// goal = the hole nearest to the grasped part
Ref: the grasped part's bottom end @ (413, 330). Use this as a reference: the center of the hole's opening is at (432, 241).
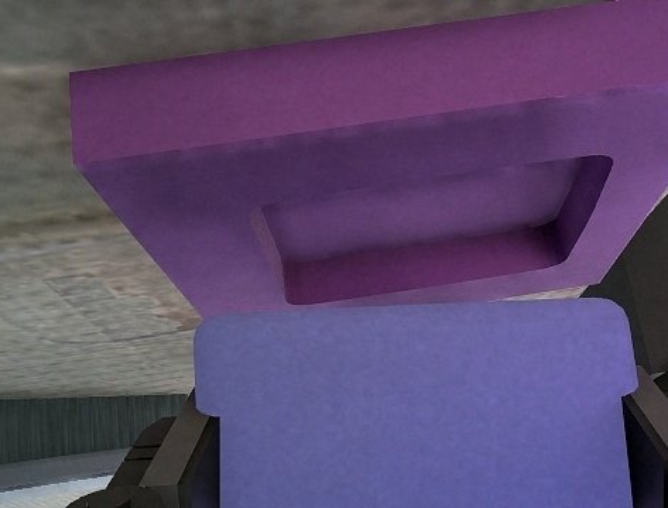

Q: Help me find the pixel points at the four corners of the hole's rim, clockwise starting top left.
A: (242, 205), (628, 148), (563, 266), (289, 308)
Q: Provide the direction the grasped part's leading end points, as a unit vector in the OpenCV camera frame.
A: [-0.05, -0.98, 0.21]
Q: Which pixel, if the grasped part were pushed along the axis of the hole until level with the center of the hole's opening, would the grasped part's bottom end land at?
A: (393, 214)
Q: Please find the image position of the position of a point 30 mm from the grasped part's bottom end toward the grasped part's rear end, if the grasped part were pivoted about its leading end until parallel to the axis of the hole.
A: (439, 488)
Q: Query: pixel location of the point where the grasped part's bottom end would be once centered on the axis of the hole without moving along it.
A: (451, 346)
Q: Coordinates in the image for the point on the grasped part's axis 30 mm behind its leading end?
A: (420, 490)
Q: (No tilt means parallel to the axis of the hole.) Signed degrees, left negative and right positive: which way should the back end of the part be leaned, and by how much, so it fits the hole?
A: +7°
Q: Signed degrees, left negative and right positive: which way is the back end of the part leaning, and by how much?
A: -7°
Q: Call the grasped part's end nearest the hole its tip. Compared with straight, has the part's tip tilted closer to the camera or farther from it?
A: Closer to the camera.
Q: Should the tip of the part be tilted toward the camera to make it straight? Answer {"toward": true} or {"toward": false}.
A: {"toward": false}
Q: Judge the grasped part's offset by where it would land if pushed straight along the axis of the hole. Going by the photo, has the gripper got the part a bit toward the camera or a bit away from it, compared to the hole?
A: A bit toward the camera, 20 mm.
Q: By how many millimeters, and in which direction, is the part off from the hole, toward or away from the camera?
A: 20 mm toward the camera
